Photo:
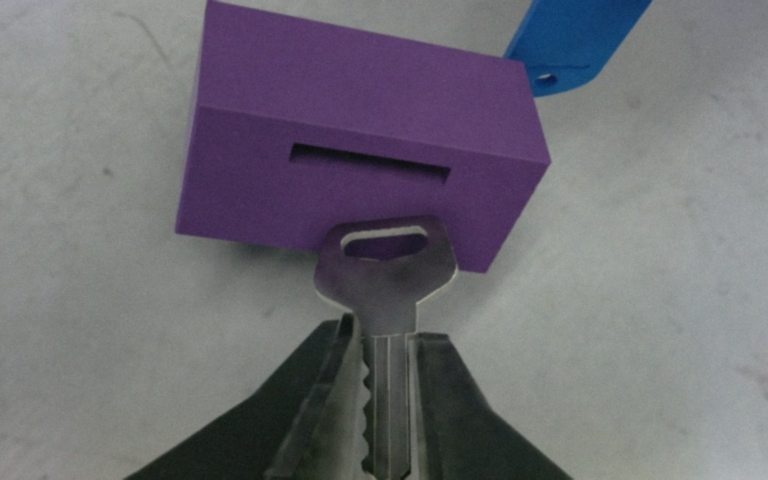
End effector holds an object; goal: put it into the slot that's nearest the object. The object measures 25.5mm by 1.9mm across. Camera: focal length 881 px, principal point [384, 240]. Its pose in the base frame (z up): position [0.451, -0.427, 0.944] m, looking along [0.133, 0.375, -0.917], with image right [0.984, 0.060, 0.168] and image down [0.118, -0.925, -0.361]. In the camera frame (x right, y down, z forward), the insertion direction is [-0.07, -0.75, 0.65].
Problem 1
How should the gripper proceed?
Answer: Swing the object's back end 4.4° right, pivoting on its leading end. Twist it 25.3° clockwise, as seen from its back end. Shift the object 1.5 mm left and 13.7 mm to the near side. Then push it straight in.

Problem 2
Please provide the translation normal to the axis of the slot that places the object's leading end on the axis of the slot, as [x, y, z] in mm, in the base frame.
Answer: [-4.8, 4.1, 12.3]

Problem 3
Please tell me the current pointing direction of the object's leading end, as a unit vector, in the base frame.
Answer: [-0.01, 0.96, -0.29]

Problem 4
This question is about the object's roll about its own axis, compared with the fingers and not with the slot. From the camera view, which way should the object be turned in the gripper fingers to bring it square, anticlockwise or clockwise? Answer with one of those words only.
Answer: clockwise

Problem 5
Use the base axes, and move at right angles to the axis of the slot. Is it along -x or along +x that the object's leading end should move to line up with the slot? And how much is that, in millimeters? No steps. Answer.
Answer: 4.8 mm -x

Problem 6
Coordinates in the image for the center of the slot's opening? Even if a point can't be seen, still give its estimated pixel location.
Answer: [371, 165]

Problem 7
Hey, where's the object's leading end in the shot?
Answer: [385, 221]

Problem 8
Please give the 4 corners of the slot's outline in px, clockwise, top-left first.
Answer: [293, 142], [452, 168], [443, 186], [287, 162]

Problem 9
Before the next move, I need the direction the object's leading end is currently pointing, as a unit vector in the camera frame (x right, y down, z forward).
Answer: [0.00, -0.78, 0.62]

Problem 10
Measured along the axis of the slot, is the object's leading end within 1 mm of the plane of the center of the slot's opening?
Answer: Yes

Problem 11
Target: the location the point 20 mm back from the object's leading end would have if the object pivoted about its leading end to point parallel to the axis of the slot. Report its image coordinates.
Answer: [394, 309]

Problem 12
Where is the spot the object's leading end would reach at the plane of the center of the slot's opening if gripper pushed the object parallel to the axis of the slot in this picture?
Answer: [385, 217]
